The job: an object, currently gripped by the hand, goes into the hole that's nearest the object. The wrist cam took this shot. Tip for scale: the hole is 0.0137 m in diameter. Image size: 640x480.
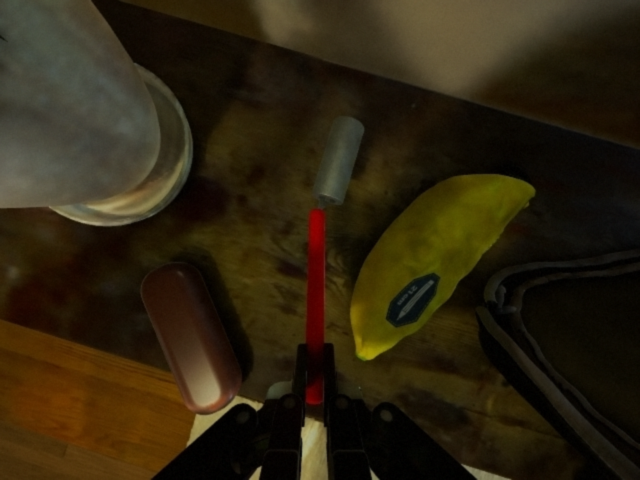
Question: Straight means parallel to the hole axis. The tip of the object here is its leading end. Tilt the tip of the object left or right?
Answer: Right
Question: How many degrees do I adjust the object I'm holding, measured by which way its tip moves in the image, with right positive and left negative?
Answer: 14.1°
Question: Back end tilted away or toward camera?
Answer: toward
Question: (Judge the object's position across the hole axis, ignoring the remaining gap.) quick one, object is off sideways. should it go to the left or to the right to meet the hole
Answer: to the right
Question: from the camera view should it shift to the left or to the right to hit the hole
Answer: to the right
